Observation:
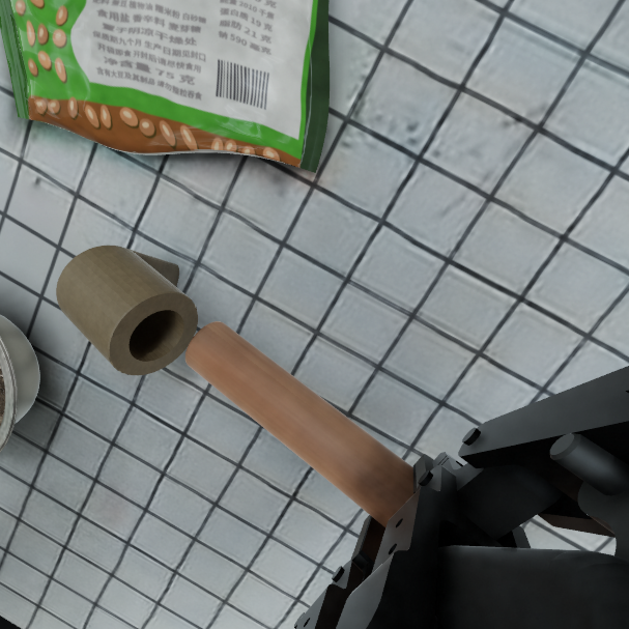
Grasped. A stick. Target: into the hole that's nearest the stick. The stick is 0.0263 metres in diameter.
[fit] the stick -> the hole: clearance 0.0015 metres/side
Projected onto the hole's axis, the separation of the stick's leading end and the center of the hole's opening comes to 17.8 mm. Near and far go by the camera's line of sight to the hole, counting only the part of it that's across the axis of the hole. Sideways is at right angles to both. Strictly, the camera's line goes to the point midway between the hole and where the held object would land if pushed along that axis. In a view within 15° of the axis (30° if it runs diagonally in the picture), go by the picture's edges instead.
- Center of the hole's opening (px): [158, 336]
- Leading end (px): [203, 342]
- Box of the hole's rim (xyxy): [128, 310, 183, 361]
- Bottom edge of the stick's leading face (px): [185, 363]
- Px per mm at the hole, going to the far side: 1.4
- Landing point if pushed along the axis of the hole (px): [180, 322]
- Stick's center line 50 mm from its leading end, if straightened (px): [279, 408]
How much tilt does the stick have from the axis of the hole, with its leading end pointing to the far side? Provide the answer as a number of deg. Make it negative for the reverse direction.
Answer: -7.6
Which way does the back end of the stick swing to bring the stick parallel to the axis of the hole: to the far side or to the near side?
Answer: Near side
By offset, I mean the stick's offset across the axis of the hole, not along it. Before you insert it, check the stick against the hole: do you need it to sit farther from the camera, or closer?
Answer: Closer
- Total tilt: 8.1°
